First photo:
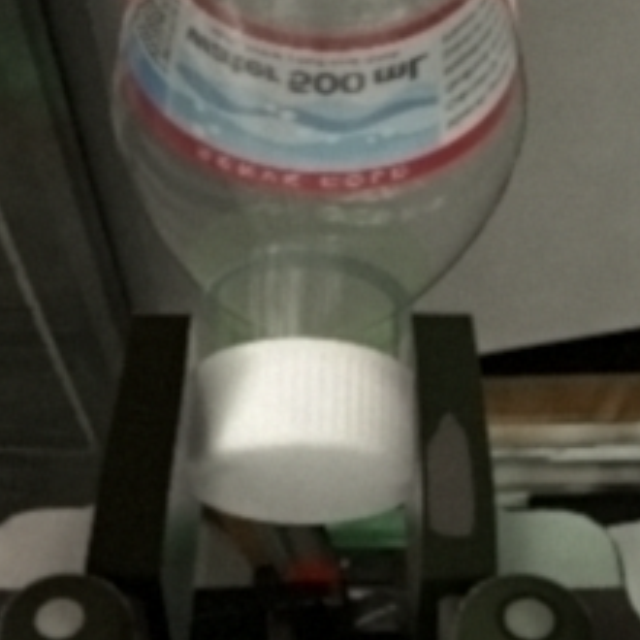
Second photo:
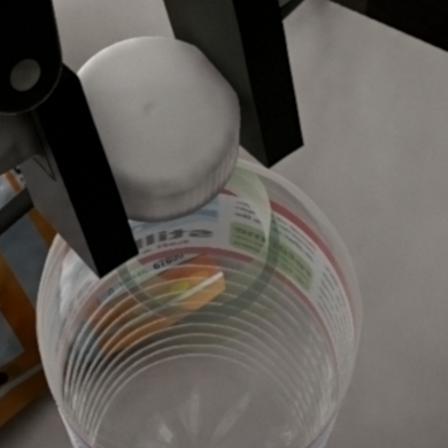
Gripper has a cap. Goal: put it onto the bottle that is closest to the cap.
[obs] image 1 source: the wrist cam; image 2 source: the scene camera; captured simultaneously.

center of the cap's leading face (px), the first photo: (302, 396)
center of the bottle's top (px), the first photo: (307, 318)
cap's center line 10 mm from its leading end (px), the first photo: (300, 477)
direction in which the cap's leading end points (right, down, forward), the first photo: [0.01, -0.91, 0.41]
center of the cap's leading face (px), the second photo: (152, 142)
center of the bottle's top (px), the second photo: (195, 240)
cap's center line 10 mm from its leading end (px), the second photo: (151, 112)
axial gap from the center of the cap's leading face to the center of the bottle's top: 17.0 mm
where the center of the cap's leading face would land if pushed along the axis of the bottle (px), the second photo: (156, 188)
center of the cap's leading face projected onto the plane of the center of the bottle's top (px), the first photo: (308, 271)
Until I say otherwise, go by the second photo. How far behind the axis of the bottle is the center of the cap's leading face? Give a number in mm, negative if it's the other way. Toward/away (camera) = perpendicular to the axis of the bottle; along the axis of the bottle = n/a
9.8
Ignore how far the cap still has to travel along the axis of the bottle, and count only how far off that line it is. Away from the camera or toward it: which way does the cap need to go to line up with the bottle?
toward
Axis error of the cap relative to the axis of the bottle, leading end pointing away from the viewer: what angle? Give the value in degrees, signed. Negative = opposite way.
-0.1
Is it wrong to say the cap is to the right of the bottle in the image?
Yes
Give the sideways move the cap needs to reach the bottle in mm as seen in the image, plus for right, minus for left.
+5.8 mm
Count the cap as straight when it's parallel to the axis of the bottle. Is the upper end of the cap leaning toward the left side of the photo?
No
